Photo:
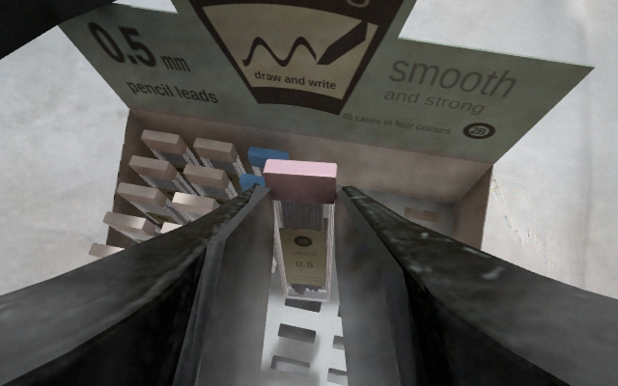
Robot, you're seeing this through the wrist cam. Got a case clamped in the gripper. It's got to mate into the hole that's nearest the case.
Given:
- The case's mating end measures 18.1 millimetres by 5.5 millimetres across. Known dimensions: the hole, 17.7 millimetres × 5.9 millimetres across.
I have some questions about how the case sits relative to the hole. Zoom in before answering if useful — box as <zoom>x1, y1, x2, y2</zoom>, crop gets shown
<zoom>250, 160, 410, 320</zoom>
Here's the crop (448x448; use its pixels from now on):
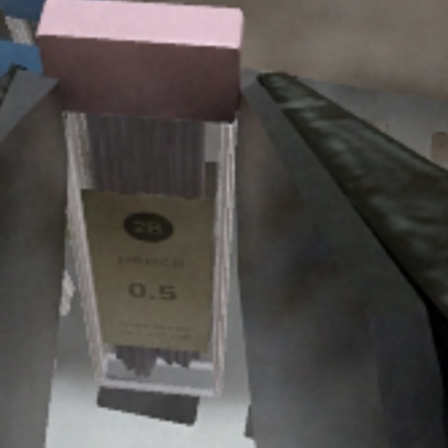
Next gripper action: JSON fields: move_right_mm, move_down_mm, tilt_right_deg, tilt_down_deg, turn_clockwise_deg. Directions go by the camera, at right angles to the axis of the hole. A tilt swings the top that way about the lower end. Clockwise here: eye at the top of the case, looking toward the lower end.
{"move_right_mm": -3.4, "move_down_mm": -0.3, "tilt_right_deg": -1, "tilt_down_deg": 17, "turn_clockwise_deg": 6}
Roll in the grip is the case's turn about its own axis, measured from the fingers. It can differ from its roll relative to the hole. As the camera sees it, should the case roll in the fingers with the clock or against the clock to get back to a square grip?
against the clock
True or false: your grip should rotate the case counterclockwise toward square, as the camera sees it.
True
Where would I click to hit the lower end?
[160, 376]
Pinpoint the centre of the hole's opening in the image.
[148, 399]
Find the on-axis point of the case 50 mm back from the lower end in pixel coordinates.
[149, 174]
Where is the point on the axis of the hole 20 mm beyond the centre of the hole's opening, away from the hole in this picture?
[141, 384]
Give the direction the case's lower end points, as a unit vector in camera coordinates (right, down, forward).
[0.02, 0.65, 0.76]
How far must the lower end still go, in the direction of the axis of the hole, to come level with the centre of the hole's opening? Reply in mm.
Can't tell exactly from nearly end-on: about 24 to 43 mm. A side view would help.
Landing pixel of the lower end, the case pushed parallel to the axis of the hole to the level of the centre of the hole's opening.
[167, 401]
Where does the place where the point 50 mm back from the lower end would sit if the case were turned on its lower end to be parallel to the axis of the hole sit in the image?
[139, 306]
